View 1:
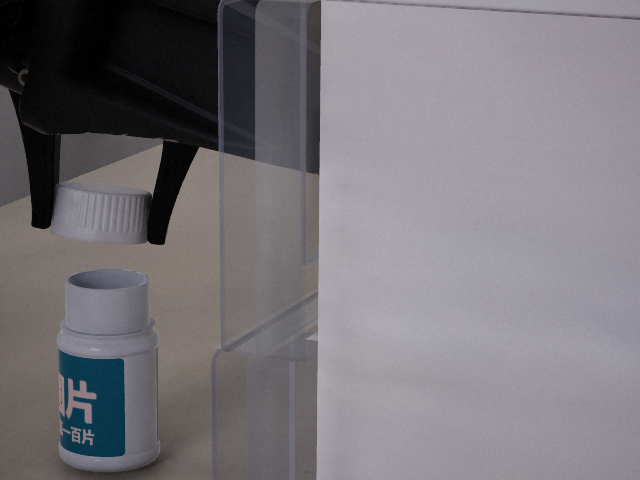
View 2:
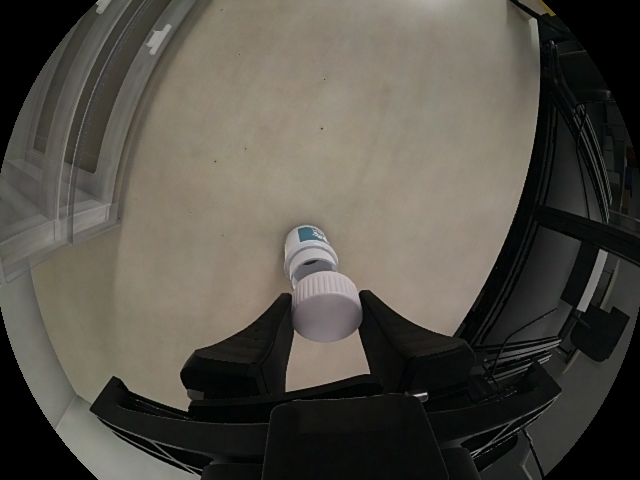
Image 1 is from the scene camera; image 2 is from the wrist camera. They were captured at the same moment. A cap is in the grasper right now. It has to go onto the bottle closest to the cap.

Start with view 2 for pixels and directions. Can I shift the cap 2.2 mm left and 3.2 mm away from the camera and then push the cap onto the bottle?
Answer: No. That move goes the wrong way. Swing the cap's tail end 7° right and 5° towards the camera, pivoting on its leading end. Shift the cap 2.2 mm left and 3.2 mm towards the camera. Then guide it straight on.
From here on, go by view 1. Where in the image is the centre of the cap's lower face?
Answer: (99, 236)
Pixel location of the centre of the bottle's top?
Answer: (107, 279)
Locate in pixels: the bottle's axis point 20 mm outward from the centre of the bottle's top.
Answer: (106, 226)
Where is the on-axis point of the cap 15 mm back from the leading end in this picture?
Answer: (103, 196)
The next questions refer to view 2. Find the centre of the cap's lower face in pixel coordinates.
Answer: (324, 298)
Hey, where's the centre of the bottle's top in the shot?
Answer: (315, 281)
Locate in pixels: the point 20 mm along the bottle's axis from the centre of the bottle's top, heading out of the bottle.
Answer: (320, 299)
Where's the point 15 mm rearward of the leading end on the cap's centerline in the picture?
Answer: (326, 316)
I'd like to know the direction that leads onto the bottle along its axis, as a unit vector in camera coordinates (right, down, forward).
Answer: [-0.15, -0.29, 0.94]
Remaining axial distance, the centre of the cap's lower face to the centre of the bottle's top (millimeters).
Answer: 15.3 mm
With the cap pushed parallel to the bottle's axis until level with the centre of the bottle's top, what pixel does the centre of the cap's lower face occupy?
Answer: (320, 284)
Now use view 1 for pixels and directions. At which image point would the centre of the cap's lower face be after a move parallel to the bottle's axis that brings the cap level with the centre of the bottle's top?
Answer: (99, 277)
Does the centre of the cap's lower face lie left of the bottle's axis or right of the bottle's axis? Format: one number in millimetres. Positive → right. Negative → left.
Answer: -2.7
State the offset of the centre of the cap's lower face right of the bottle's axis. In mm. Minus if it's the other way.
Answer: -2.7
